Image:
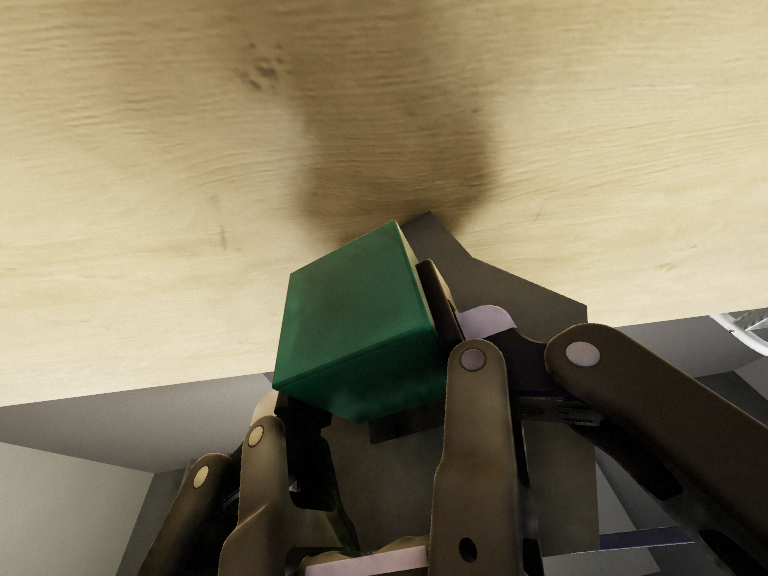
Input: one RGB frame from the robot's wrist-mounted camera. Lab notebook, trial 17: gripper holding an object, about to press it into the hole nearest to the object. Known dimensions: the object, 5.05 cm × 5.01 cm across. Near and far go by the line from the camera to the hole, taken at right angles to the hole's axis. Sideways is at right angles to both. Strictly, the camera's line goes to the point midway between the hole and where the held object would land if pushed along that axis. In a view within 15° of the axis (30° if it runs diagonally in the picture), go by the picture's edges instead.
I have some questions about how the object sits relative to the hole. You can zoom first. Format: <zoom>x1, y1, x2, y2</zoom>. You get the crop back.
<zoom>350, 250, 590, 490</zoom>
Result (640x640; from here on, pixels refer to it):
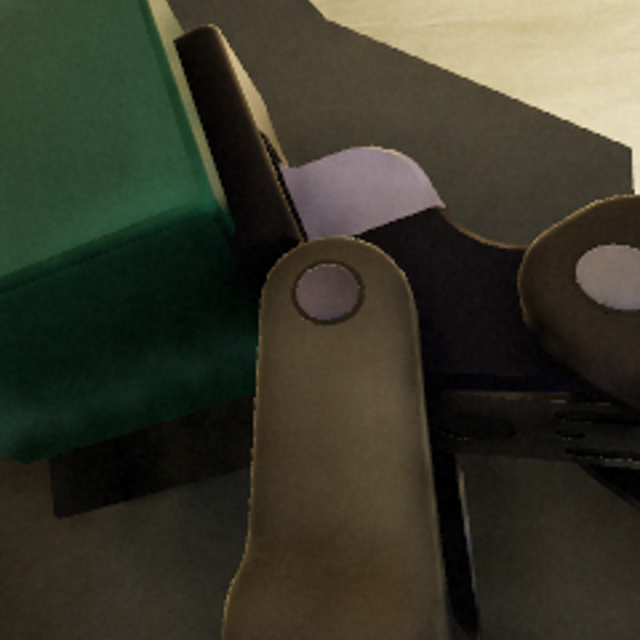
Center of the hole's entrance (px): (172, 308)
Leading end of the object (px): (136, 274)
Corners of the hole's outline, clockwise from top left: (28, 230), (270, 132), (393, 426), (53, 523)
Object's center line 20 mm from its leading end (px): (85, 223)
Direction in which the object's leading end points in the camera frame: [0.45, 0.57, 0.69]
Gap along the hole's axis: 9.2 mm
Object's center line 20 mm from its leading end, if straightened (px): (85, 223)
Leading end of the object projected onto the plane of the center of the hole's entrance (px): (156, 294)
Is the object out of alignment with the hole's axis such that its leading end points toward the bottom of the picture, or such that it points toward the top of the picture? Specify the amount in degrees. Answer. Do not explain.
0.2 degrees down
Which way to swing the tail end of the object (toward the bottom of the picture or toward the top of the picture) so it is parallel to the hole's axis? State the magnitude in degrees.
0.2 degrees down
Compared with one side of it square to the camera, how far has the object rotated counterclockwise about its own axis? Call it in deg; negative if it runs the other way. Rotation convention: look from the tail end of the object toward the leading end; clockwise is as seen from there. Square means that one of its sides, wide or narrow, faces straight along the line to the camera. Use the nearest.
-29.3
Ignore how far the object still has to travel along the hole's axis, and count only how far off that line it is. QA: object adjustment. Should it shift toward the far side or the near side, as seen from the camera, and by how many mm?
Near side, 4.3 mm
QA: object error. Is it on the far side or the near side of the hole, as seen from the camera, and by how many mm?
Far side, 4.3 mm
